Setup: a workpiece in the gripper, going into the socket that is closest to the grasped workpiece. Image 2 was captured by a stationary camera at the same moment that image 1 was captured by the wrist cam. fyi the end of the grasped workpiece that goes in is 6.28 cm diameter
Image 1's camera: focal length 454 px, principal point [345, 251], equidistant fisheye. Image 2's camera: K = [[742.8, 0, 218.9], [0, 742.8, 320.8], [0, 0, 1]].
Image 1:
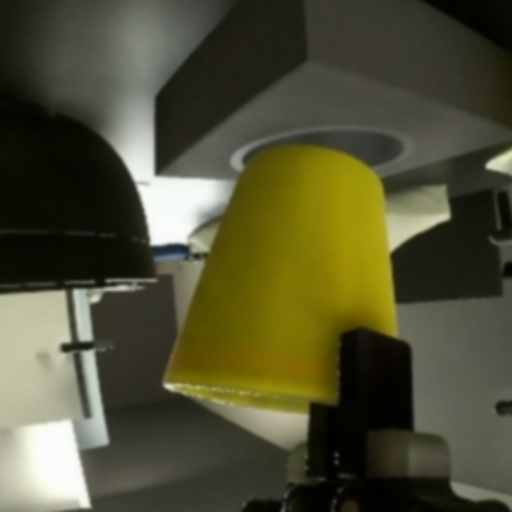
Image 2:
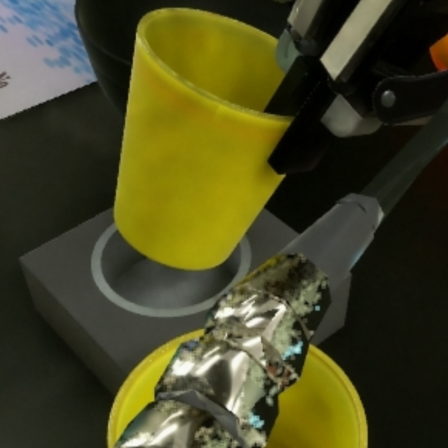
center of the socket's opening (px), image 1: [323, 157]
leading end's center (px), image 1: [311, 185]
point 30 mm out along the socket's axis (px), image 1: [330, 233]
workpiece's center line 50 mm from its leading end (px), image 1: [294, 310]
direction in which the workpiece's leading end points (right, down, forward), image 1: [0.09, -0.91, 0.40]
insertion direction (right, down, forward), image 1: [-0.09, -0.99, 0.06]
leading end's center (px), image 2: [173, 230]
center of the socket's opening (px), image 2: [171, 255]
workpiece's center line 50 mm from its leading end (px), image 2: [210, 134]
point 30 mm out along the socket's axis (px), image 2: [165, 205]
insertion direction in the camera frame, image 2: [0.03, 0.64, 0.77]
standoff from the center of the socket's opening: 11.0 mm
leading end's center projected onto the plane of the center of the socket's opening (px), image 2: [175, 247]
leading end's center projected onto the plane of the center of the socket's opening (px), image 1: [309, 157]
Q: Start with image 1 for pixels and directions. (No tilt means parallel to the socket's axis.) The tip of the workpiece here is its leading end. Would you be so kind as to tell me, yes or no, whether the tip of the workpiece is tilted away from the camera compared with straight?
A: Yes
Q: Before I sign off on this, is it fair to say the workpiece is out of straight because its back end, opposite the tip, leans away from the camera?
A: No
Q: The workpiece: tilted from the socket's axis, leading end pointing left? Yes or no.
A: no
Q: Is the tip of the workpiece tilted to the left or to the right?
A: The tip is tilted to the right.
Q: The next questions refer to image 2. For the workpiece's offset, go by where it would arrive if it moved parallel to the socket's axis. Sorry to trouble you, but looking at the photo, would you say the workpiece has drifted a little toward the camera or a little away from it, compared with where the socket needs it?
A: away
